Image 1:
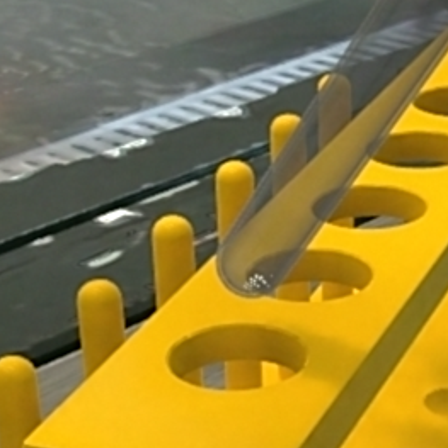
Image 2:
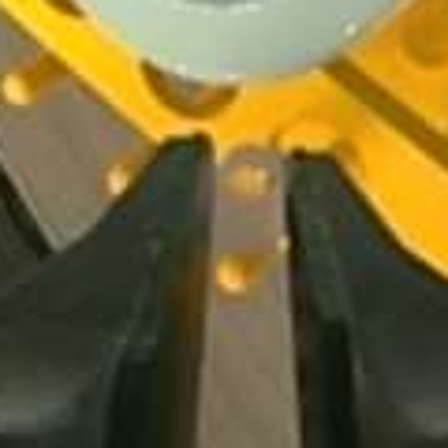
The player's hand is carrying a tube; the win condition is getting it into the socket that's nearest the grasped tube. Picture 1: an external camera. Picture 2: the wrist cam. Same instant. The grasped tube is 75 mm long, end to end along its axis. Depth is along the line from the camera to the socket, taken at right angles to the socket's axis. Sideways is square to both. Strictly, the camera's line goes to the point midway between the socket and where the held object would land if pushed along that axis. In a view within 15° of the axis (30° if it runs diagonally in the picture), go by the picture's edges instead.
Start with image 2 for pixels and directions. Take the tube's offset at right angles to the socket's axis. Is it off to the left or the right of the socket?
left

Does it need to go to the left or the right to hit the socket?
right

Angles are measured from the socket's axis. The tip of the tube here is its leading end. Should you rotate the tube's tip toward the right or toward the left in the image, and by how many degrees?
Toward the right, 3.4°

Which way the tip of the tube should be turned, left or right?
It should be turned to the right.

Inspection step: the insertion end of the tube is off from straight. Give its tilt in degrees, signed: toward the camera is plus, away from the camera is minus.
-34.0°

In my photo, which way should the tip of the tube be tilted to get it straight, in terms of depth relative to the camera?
Toward the camera

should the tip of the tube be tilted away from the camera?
no
